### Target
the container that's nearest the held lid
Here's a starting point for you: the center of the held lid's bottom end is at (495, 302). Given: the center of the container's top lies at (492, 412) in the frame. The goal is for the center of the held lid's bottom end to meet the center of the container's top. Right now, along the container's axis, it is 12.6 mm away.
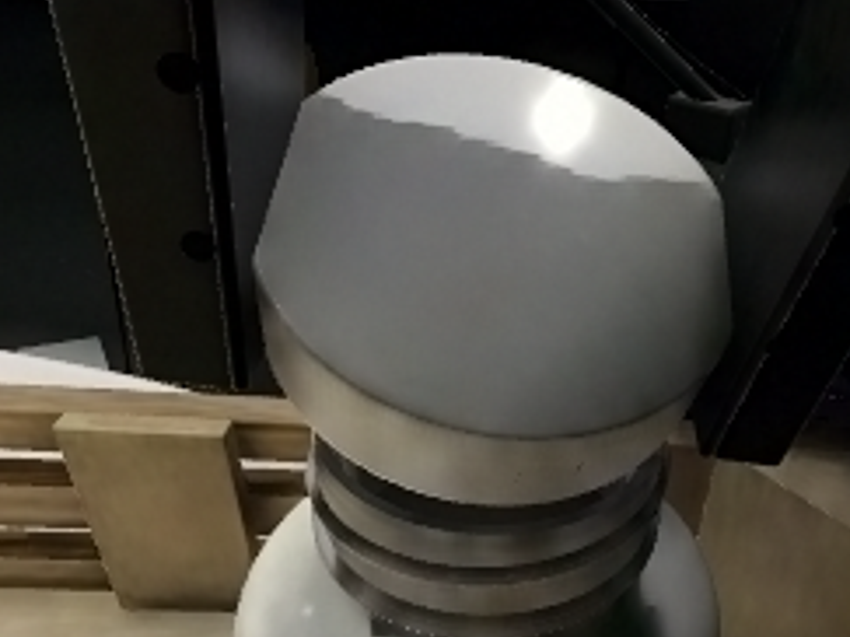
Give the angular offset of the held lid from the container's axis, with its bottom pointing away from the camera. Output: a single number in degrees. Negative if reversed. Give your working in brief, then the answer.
If it were straight, the held lid would be seen about 63° from end-on
It's seen about 37° from end-on
Its top leans 63 - 37 = 26° towards the camera, so its bottom points away from the camera
Answer: 26

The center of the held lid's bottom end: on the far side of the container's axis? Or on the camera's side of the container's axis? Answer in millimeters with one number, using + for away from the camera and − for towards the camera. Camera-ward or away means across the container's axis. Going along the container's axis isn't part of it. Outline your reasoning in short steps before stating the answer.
Bottom at (495, 302), container at (492, 412)
Gap along the axis ≈ 12.6 mm
Pushed straight on, it lands at (492, 414)
Its miss has a component of 1.7 px towards the camera
Scale that way ≈ 5.77 px/mm
Offset = 1.7 / 5.77 = 0.3 mm
Answer: -0.3

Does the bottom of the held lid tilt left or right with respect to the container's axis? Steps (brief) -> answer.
Bottom at (495, 302)
10 mm back along its center line: (512, 228)
If it were straight, that would be at (498, 196)
The difference has a component of 13.8 px right
At about 12.25 px/mm, that's 13.8 / 12.25 = 1.1 mm
Its top leans asin(1.1 / 10) = 6° that way, so its bottom points left
Answer: left

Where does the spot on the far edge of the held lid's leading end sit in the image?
(510, 150)

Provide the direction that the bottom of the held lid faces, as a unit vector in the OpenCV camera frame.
[-0.25, 0.49, 0.84]
